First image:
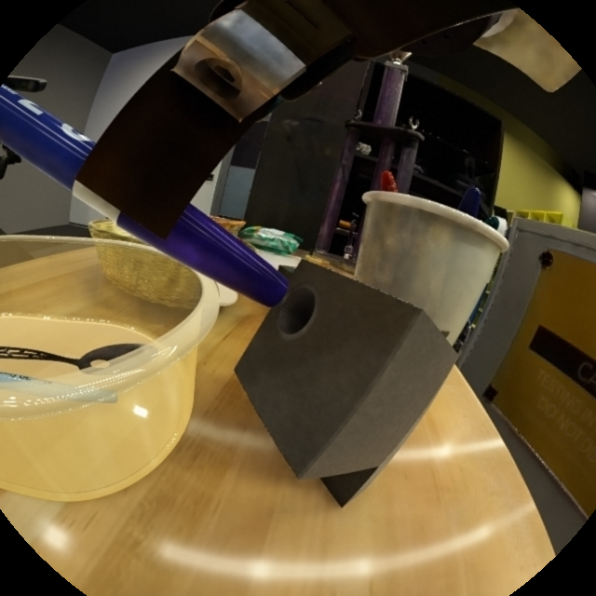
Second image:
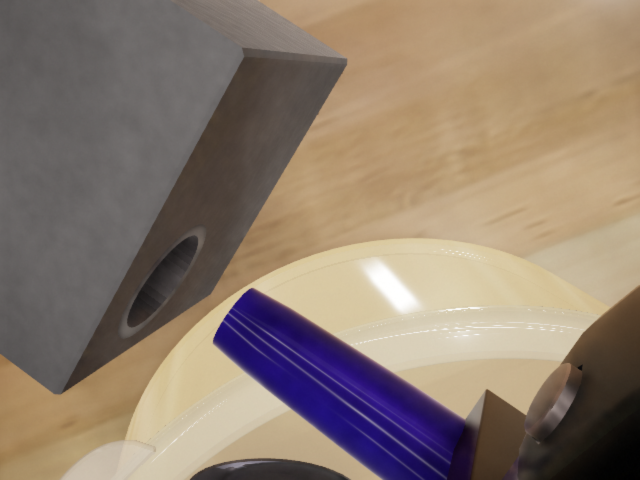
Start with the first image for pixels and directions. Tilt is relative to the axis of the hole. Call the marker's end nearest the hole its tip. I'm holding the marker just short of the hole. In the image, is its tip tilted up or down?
Down
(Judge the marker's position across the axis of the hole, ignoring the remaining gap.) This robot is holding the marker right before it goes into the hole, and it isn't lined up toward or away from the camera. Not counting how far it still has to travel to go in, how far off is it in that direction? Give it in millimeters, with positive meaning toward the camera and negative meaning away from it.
+3.1 mm
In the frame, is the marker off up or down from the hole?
up
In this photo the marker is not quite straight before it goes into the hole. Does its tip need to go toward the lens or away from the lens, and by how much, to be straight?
Toward the lens, 2°
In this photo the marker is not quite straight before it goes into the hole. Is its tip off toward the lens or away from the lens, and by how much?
Away from the lens, 2°
